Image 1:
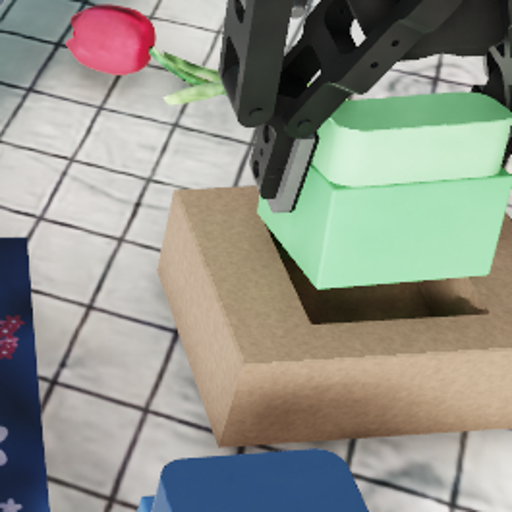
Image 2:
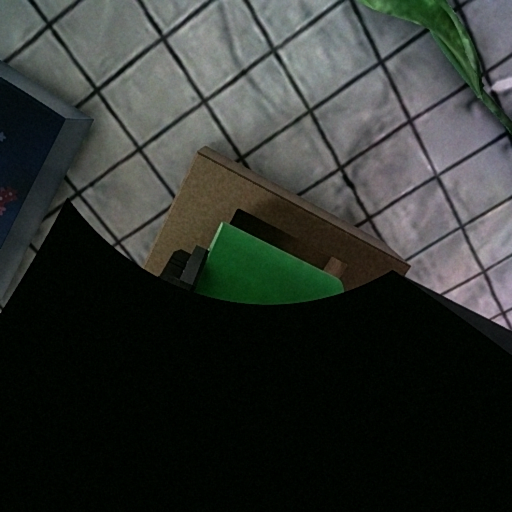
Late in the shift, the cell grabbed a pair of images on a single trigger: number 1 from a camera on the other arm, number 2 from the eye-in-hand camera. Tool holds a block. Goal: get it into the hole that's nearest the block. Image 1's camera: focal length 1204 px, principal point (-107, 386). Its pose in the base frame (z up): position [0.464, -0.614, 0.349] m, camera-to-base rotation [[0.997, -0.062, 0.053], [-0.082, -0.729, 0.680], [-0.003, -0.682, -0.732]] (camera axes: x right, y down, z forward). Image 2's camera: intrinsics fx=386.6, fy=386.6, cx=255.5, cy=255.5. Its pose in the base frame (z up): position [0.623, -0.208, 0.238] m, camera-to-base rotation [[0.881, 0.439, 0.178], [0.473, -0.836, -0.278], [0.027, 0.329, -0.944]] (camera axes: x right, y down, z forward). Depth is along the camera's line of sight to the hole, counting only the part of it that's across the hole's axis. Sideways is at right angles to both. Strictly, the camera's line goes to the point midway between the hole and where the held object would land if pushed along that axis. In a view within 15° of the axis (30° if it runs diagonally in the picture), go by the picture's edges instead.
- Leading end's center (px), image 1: (366, 242)
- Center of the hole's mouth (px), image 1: (368, 258)
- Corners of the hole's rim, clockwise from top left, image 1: (257, 208), (420, 199), (490, 314), (311, 324)
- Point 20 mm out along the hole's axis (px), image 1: (384, 217)
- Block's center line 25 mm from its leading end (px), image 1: (378, 180)
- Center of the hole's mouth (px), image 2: (264, 289)
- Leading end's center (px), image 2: (249, 301)
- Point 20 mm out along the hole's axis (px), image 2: (265, 305)
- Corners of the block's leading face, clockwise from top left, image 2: (222, 220), (329, 273), (275, 377), (168, 330)
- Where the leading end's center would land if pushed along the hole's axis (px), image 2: (249, 291)
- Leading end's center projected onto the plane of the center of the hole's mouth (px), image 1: (357, 268)

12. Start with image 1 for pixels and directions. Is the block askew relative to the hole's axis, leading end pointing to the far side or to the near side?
Near side

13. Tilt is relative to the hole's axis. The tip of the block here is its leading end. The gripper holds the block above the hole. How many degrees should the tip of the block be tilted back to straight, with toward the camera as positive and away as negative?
-11°

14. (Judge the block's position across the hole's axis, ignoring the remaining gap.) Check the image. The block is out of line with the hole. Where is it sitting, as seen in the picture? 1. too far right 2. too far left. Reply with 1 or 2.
2

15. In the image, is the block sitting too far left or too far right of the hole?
Left

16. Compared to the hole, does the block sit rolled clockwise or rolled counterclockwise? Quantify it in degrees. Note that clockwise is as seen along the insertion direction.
1° counterclockwise

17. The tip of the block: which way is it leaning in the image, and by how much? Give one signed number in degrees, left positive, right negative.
-8°

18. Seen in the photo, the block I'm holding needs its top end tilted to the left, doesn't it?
No

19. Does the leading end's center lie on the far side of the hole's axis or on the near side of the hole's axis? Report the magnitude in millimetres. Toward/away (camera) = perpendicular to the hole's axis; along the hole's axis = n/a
7.5 mm to the near side

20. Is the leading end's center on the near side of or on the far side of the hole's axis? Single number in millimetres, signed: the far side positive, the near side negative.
-7.5
